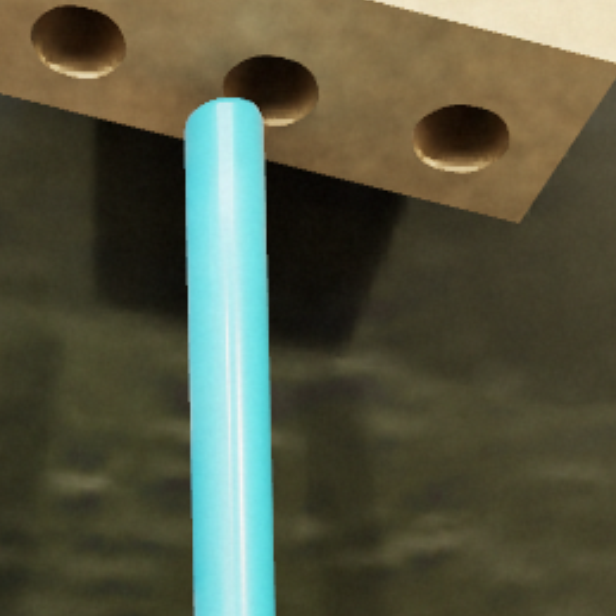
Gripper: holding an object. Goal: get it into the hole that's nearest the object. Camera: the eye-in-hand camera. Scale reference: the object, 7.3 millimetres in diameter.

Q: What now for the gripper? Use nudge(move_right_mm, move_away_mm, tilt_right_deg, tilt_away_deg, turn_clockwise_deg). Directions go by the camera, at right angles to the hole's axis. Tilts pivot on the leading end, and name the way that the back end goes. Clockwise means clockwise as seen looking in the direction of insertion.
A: nudge(3.8, -0.5, -12, -3, 0)
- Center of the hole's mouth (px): x=270, y=91
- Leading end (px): x=223, y=116
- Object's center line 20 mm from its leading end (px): x=228, y=323
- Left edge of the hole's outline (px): x=222, y=83
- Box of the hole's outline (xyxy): [223, 55, 318, 125]
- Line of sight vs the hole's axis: 52°
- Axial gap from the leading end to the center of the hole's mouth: 3 mm
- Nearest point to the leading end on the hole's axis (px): x=265, y=119
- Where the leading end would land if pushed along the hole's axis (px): x=229, y=88
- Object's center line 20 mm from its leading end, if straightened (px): x=184, y=313
